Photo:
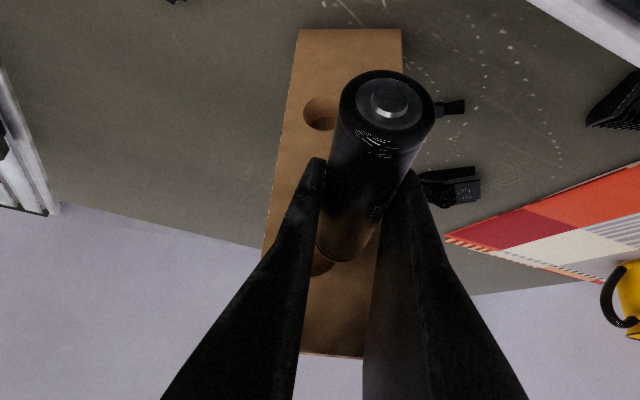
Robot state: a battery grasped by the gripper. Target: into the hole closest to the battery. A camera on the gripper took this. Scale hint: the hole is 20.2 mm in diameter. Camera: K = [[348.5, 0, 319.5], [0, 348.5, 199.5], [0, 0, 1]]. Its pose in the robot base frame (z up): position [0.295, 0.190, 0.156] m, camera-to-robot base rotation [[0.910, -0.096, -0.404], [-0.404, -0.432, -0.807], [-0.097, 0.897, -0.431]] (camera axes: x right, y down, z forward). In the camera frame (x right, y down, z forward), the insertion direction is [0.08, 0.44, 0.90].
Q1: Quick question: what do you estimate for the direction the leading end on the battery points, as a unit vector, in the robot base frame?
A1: [-0.48, -0.87, 0.05]
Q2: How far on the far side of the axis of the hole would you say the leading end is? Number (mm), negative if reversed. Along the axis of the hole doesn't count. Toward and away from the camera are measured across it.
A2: 0.2
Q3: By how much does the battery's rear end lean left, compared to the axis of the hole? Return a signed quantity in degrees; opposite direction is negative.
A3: -10
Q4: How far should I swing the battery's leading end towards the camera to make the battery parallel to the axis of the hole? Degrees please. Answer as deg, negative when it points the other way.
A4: 0
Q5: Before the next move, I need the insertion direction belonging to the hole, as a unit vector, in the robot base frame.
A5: [-0.33, -0.94, 0.00]
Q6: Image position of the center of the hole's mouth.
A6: (311,249)
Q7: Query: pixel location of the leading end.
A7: (339,238)
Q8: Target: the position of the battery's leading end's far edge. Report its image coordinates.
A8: (334,215)
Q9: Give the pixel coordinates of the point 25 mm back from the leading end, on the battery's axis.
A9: (351,206)
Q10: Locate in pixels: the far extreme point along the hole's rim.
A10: (306,224)
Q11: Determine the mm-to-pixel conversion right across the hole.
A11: 2.7
